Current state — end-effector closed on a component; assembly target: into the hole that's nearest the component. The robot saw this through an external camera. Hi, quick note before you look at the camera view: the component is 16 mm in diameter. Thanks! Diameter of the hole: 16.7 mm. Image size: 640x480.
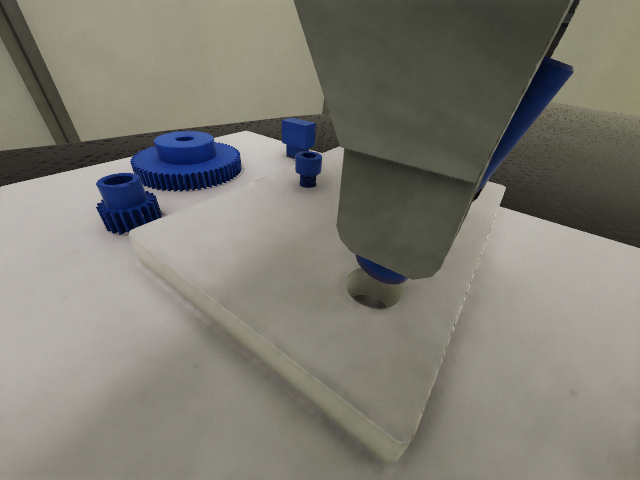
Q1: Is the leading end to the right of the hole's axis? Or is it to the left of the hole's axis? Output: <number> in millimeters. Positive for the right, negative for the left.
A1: 0.8
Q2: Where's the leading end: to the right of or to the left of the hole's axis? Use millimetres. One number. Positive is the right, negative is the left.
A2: 0.8
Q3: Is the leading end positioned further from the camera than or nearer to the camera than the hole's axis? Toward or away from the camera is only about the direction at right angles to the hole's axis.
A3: nearer
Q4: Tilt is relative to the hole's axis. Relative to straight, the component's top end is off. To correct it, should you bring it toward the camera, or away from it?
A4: away
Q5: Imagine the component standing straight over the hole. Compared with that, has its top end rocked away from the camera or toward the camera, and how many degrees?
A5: Toward the camera, 4 degrees.
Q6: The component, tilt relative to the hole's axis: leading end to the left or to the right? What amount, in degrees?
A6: left, 13 deg
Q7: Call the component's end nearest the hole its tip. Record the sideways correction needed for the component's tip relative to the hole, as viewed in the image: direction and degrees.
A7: Right, 13°
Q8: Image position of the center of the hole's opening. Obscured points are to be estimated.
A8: (373, 285)
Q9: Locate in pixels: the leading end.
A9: (382, 260)
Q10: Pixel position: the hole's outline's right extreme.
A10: (401, 293)
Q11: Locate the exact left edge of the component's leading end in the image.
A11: (355, 248)
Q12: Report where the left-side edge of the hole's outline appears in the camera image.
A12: (346, 278)
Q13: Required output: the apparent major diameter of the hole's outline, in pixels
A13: 57 px
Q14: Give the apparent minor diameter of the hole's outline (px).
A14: 39 px
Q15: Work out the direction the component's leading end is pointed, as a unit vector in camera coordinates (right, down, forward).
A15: [-0.25, 0.69, 0.68]
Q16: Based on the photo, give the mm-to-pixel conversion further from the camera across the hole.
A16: 2.3
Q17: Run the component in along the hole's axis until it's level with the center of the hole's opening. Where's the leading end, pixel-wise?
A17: (375, 290)
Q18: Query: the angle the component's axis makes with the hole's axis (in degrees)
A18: 14 deg
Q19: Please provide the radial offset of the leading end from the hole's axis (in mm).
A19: 1.8 mm
